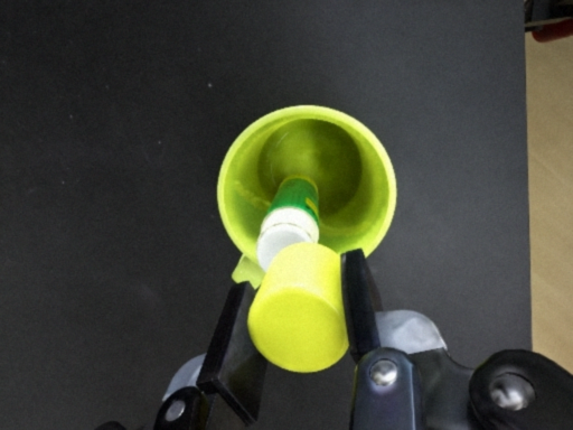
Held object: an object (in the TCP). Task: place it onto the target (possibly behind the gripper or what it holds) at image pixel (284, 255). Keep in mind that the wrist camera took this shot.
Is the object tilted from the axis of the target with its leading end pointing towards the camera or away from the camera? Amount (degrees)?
towards, 1 degree

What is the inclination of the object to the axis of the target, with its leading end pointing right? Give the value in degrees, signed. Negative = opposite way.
5

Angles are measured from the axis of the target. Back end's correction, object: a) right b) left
a

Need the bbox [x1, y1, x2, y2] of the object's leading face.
[268, 242, 350, 315]

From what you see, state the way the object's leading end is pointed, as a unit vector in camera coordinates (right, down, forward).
[0.17, -0.31, 0.93]

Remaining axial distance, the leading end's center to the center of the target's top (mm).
19.3 mm

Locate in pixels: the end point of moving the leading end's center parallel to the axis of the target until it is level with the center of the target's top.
[309, 257]

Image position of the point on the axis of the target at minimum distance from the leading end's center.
[279, 278]

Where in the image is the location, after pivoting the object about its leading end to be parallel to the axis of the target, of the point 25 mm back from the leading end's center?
[306, 323]
